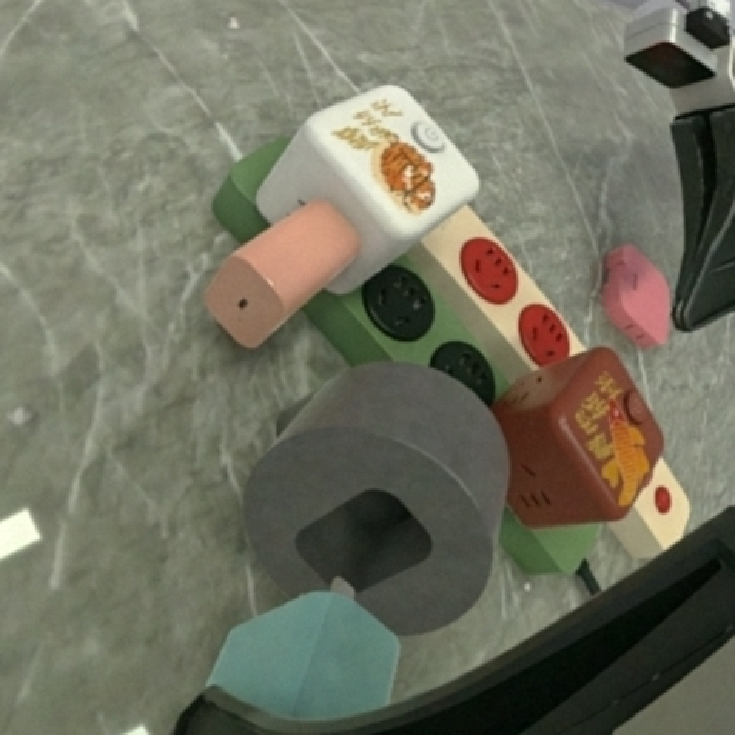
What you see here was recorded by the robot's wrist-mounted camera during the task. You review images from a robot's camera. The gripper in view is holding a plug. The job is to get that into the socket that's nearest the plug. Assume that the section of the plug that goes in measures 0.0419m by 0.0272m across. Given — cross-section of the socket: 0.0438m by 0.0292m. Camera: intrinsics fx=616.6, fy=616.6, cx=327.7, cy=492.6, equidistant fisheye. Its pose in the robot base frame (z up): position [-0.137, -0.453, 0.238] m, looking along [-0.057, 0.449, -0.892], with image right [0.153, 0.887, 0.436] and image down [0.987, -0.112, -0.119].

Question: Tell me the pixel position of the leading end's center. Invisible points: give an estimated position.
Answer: (327, 591)
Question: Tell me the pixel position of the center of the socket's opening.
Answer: (360, 545)
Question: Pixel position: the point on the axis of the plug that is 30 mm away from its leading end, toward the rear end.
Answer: (294, 691)
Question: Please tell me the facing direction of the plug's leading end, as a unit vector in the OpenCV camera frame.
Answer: [0.24, -0.64, 0.73]
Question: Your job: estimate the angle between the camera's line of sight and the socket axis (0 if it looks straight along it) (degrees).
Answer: 42 degrees
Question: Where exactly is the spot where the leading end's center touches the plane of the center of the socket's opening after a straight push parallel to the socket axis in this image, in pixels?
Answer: (369, 509)
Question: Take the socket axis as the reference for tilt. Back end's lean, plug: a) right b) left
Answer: a
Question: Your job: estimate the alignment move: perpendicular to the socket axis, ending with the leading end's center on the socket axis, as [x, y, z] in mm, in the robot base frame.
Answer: [10.4, 0.9, -10.1]
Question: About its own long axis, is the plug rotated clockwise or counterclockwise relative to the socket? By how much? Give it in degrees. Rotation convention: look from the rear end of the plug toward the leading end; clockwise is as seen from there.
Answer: Clockwise, 1 degree
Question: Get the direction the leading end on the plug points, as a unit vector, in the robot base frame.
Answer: [-0.64, 0.61, -0.46]
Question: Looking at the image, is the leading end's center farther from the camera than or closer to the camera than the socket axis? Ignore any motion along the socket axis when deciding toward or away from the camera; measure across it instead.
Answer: Closer
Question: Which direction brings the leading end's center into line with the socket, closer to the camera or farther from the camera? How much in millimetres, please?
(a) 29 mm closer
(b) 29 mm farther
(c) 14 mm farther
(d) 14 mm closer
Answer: c
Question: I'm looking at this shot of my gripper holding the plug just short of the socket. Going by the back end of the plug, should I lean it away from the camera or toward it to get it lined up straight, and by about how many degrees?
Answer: Toward the camera, 5°
